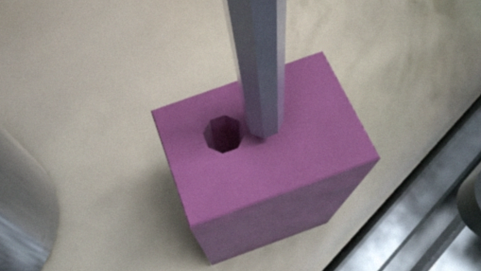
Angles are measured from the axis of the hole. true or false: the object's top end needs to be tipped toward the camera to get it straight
false
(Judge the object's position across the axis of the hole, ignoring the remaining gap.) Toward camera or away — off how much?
1.0 mm away from the camera.
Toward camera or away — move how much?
1.0 mm toward the camera.
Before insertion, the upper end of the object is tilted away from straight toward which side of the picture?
Left
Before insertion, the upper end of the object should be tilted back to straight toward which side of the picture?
Right
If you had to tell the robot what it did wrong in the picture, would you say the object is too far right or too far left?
I'd say it's too far right.
